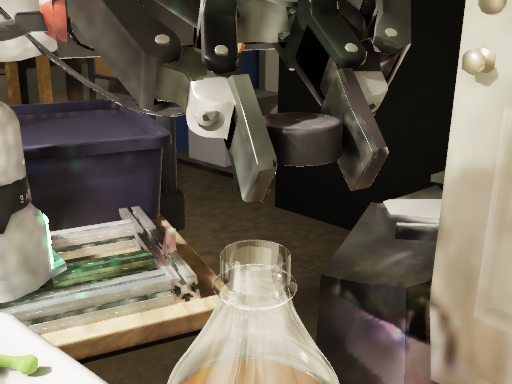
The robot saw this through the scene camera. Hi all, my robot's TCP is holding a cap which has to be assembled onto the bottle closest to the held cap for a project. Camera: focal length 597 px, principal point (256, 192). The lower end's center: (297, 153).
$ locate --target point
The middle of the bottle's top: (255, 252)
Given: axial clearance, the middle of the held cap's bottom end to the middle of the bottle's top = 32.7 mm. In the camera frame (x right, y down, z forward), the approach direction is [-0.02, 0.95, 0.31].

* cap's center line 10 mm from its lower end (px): (297, 125)
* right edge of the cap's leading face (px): (341, 154)
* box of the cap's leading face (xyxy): [252, 143, 341, 166]
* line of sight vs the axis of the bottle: 66°
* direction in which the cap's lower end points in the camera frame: [0.00, 0.95, 0.32]
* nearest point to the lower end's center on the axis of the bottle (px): (257, 160)
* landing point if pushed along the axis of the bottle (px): (293, 242)
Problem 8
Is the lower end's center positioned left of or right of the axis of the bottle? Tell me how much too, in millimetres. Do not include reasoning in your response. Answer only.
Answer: 13 mm right
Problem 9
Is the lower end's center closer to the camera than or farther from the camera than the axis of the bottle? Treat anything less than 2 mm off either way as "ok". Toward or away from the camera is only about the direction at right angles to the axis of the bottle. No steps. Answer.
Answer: farther
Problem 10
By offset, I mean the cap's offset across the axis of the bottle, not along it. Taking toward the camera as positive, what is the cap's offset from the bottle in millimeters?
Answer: -10 mm
